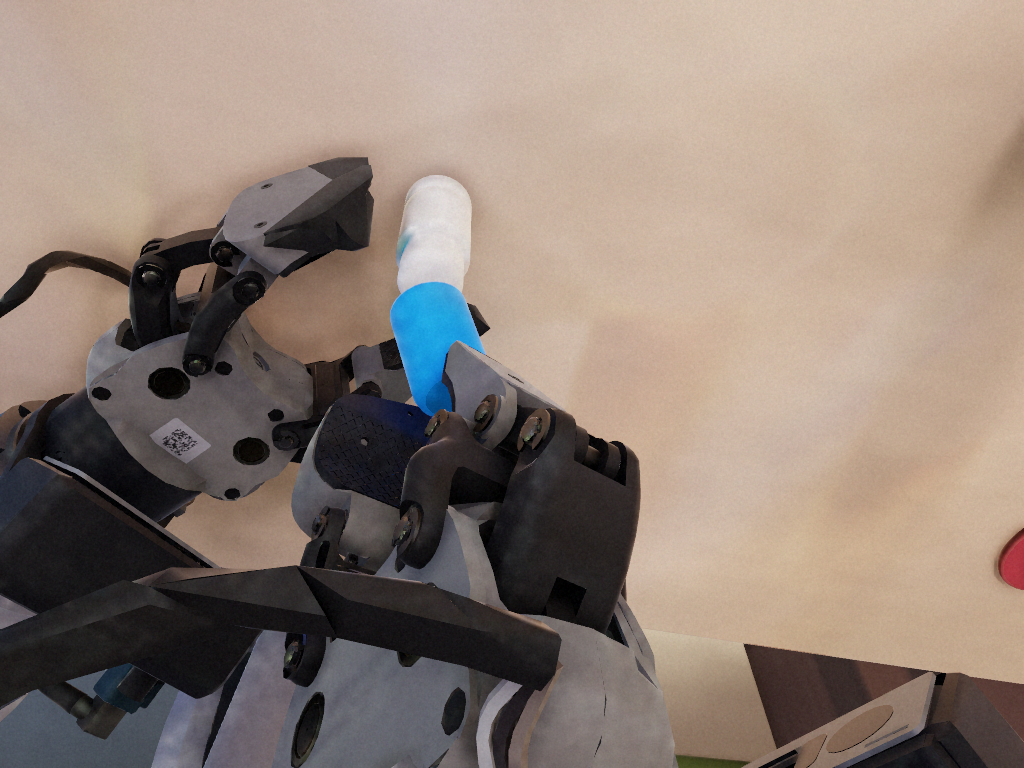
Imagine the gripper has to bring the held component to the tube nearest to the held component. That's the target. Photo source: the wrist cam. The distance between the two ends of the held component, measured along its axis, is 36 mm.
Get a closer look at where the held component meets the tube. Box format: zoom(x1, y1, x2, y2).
zoom(330, 210, 520, 400)
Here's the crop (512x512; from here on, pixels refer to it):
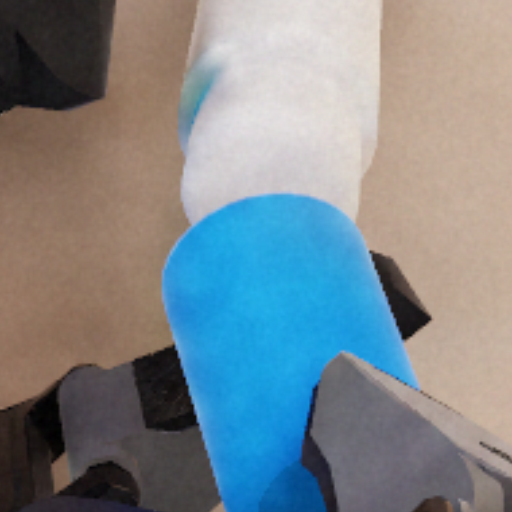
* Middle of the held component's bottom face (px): (264, 273)
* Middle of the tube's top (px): (270, 200)
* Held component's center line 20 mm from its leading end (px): (305, 393)
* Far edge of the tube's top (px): (262, 274)
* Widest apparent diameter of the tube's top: 179 px
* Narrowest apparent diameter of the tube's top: 152 px
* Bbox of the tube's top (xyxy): [180, 121, 359, 274]
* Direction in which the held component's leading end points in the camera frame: [-0.30, -0.73, 0.61]
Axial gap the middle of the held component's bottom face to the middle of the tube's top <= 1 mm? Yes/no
No
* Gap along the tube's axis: 13.5 mm
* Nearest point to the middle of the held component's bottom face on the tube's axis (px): (263, 260)
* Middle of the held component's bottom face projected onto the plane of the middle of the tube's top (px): (271, 212)
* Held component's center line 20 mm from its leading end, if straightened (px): (254, 374)
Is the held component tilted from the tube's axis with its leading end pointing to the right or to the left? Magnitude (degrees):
Left, 17°
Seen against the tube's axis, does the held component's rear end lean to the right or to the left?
Right
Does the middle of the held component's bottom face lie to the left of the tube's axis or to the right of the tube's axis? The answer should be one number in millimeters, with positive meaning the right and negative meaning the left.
0.3
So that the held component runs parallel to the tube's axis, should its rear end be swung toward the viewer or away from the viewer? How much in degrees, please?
Toward, 8°
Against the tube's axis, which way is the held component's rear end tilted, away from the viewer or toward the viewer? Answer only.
Away
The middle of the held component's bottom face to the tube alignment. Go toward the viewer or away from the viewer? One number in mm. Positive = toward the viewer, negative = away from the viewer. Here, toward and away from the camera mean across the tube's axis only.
1.7
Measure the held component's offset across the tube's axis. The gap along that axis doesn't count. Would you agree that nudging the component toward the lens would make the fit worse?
No
